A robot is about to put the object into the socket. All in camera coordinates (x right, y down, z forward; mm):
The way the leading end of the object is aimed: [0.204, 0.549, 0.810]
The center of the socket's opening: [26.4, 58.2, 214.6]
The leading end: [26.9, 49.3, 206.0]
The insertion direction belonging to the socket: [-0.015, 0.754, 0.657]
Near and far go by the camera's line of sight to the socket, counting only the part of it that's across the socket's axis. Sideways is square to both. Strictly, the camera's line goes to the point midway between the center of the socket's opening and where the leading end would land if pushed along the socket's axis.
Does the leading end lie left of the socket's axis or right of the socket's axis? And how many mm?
right, 0.4 mm

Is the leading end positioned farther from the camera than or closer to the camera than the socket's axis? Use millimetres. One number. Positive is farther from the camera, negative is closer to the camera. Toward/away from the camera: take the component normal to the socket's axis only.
-0.5

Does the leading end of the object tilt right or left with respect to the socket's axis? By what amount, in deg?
right, 9°

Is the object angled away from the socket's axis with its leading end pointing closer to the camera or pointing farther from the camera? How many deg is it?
farther, 17°
